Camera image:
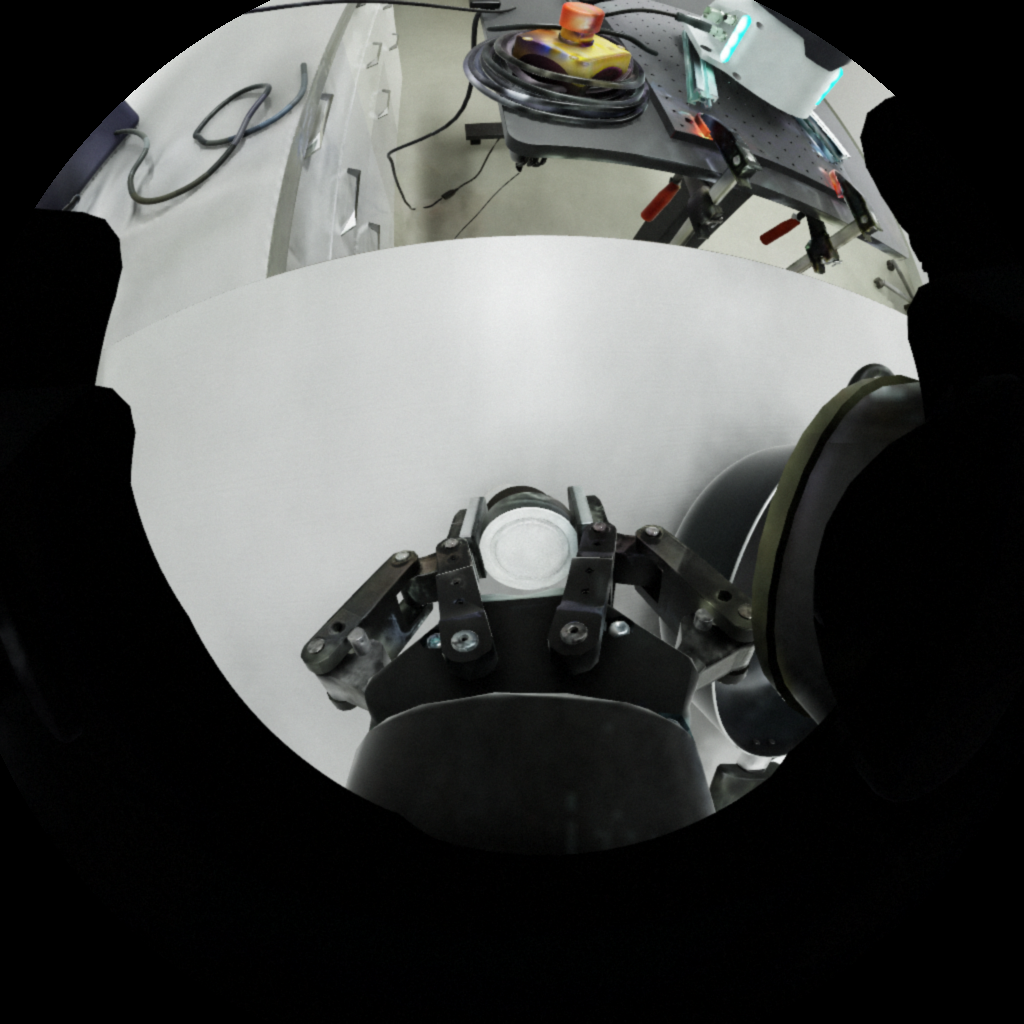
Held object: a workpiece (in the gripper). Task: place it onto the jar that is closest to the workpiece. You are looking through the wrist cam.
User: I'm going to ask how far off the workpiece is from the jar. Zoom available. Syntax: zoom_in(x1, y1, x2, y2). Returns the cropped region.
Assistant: zoom_in(440, 460, 590, 610)
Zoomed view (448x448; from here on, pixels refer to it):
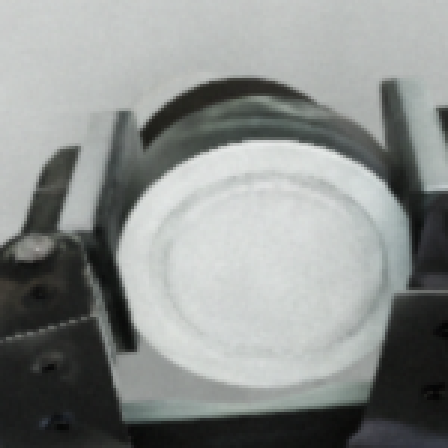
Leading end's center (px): [264, 222]
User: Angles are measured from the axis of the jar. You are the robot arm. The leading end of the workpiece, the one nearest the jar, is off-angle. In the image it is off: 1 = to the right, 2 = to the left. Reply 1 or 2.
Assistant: 1
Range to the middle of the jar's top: 19.1 cm
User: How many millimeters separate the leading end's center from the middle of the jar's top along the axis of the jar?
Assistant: Unclear from nearly end-on: about 20 to 40 mm. A side view would help.
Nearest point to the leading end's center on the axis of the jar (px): [263, 221]
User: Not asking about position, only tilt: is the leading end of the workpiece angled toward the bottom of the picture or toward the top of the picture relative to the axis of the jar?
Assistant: Up
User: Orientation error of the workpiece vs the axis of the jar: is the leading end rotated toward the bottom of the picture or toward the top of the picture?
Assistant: Up
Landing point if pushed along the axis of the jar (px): [243, 200]
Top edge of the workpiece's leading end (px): [267, 95]
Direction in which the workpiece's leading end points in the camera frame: [0.01, -0.51, 0.86]
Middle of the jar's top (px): [242, 199]
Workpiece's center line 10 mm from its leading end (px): [266, 263]
